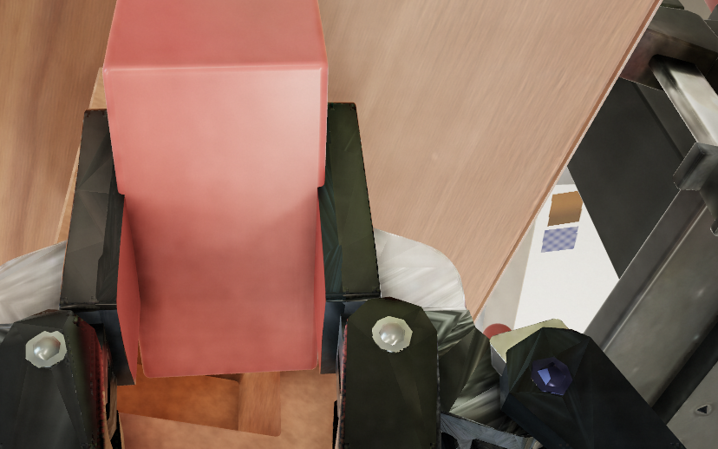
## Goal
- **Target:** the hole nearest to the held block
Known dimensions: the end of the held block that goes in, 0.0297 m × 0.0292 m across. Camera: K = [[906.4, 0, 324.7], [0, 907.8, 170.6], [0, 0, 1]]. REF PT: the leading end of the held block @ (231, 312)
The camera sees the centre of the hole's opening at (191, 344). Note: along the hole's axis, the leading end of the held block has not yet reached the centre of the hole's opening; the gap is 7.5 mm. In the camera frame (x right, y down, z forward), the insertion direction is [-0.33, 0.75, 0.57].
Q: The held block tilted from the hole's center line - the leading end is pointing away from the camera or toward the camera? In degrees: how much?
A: away, 4°
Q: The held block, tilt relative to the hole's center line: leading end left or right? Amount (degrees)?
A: right, 17°
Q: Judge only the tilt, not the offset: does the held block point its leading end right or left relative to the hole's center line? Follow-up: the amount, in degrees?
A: right, 17°
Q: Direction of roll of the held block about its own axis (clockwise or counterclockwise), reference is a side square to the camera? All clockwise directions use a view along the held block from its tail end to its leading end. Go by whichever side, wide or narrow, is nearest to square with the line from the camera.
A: clockwise
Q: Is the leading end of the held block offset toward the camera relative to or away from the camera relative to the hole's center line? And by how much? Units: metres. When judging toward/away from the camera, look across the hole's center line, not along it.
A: away, 0.0035 m
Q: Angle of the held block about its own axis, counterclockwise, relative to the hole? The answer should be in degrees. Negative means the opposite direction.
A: +1
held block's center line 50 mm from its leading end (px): (219, 72)
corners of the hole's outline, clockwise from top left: (110, 260), (278, 294), (281, 438), (83, 406)
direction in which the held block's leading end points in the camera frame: [-0.03, 0.80, 0.60]
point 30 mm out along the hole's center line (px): (237, 224)
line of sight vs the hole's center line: 42°
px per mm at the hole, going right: 5.5
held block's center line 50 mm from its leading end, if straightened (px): (323, 88)
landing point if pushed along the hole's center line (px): (220, 340)
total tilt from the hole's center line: 18°
